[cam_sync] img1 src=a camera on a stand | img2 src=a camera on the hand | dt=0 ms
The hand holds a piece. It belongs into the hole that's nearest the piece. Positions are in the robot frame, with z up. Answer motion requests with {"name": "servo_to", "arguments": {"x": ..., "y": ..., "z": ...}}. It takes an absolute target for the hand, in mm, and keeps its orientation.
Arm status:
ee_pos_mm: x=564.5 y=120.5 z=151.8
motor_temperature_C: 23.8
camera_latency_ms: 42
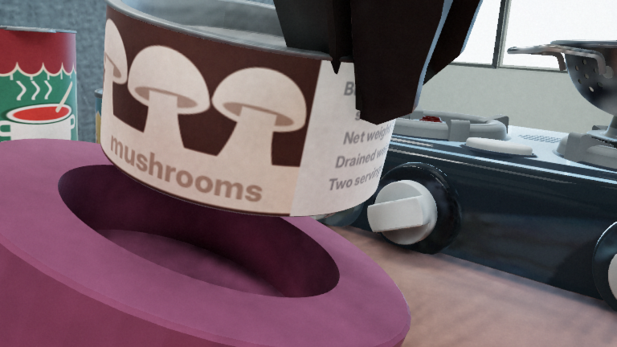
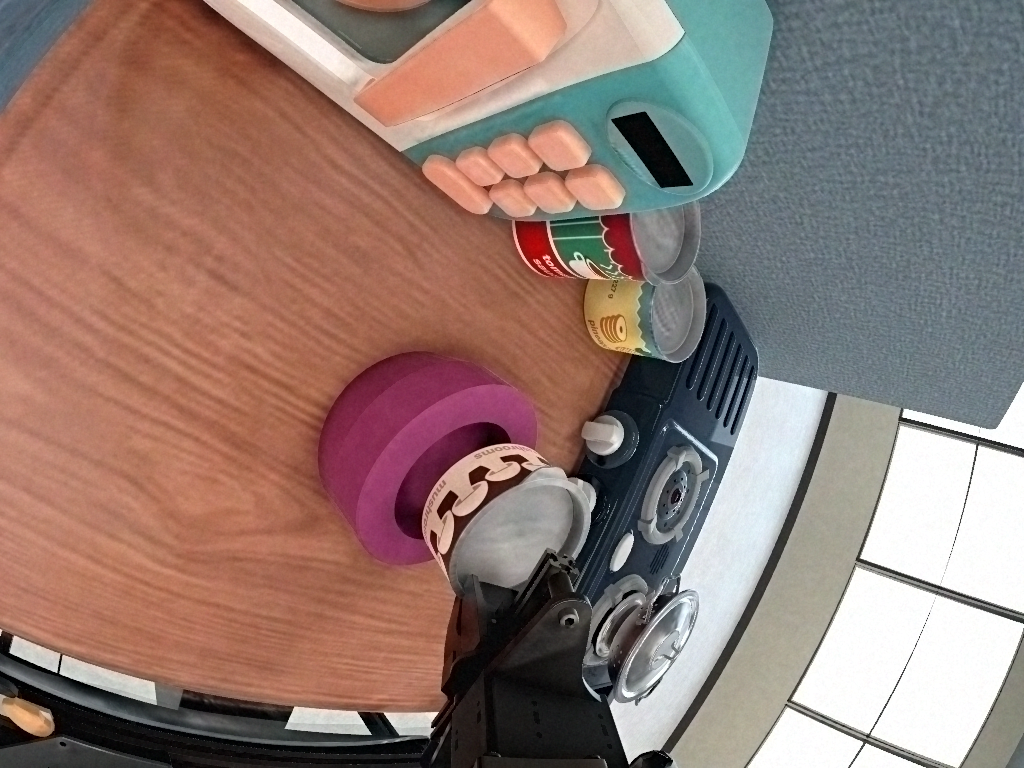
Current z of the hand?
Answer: 151.8
